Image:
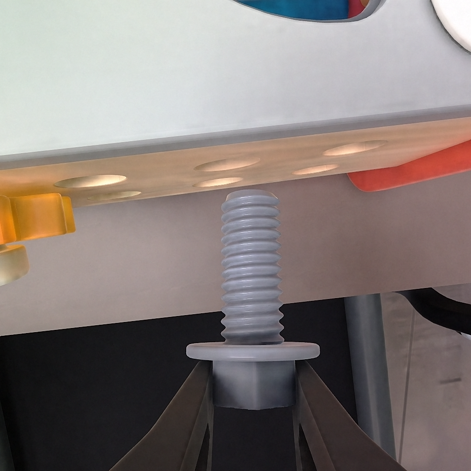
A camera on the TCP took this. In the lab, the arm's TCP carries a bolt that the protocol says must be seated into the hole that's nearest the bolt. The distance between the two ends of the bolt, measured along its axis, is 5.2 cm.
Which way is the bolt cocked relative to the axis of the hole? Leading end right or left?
Right
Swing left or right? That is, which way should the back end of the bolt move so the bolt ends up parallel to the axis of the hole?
Right
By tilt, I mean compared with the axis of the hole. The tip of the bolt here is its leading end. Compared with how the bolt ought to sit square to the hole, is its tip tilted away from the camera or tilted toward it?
Away from the camera
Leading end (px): x=252, y=196
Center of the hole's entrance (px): x=227, y=164
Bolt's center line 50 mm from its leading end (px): x=255, y=392
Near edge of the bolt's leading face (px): x=252, y=187
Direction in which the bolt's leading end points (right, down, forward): [-0.01, -0.98, 0.21]
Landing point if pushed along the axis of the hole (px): x=247, y=163
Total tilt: 15°
